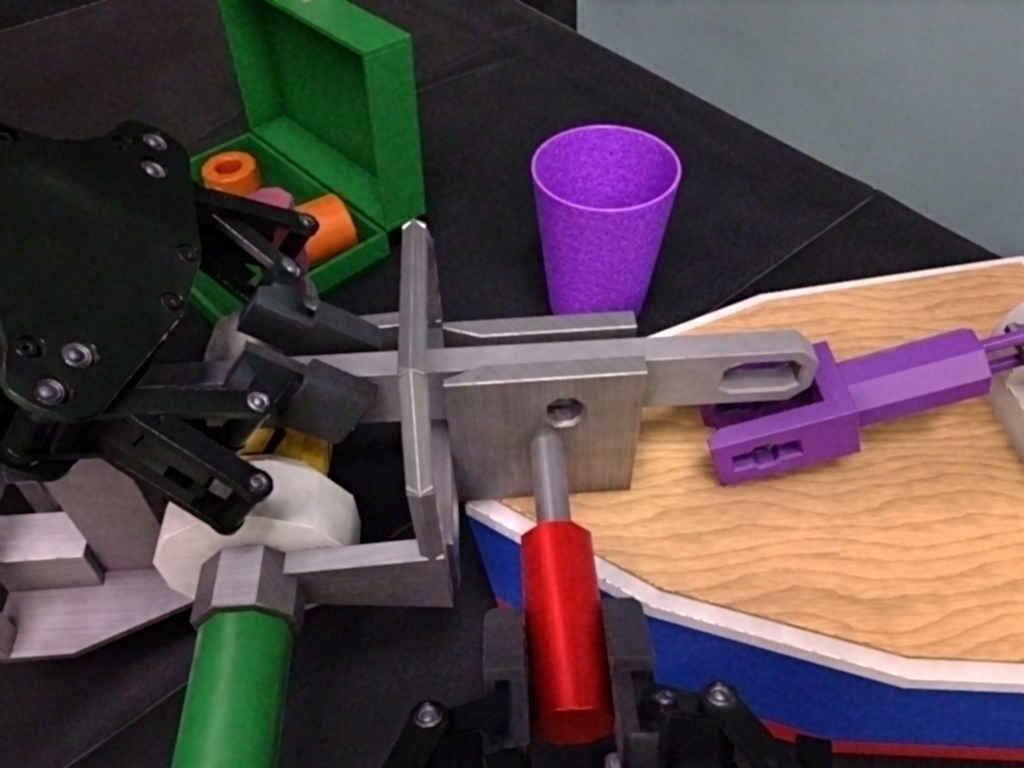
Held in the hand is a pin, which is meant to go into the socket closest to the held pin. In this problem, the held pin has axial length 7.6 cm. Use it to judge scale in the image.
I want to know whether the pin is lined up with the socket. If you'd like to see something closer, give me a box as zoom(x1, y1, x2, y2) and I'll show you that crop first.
zoom(450, 360, 610, 520)
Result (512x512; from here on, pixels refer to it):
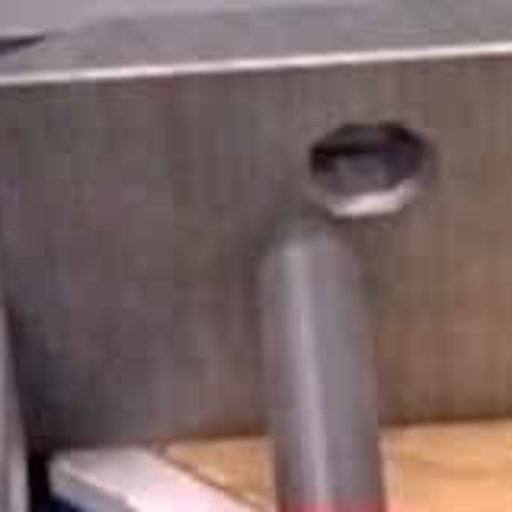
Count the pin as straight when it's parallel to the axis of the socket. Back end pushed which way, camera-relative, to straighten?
Away from the camera.
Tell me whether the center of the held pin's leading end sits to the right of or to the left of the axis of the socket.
Left
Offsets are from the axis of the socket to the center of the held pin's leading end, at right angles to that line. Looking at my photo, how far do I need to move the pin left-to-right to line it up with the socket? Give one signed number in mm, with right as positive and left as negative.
+5.7 mm
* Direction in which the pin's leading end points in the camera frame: [-0.04, -0.70, 0.71]
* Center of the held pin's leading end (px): (305, 232)
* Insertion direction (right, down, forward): [-0.06, -0.75, 0.66]
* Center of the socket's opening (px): (368, 167)
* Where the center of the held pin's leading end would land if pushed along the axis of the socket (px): (302, 210)
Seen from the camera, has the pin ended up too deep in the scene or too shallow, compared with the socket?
Too deep
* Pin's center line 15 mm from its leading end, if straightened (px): (321, 386)
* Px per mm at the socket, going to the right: 12.6
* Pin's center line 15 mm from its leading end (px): (318, 378)
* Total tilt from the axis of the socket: 4 deg
